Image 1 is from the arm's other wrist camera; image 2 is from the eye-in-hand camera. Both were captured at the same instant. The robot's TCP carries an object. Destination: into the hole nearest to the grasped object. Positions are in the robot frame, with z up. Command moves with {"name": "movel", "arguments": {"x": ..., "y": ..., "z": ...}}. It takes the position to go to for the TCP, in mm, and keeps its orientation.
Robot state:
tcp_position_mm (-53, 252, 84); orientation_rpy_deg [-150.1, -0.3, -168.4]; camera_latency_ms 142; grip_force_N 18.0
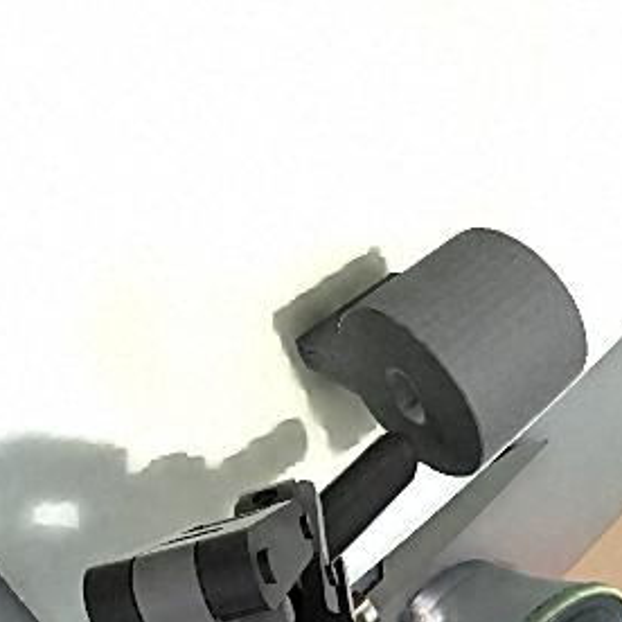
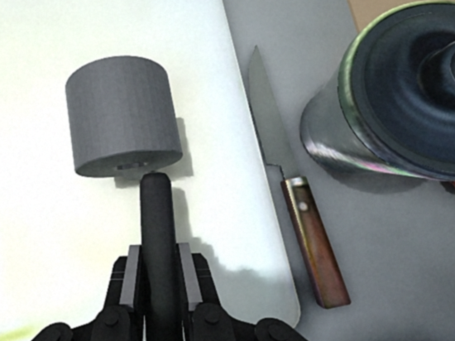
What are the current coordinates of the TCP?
(-53, 252, 84)
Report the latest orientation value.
[-150.1, -0.3, -168.4]
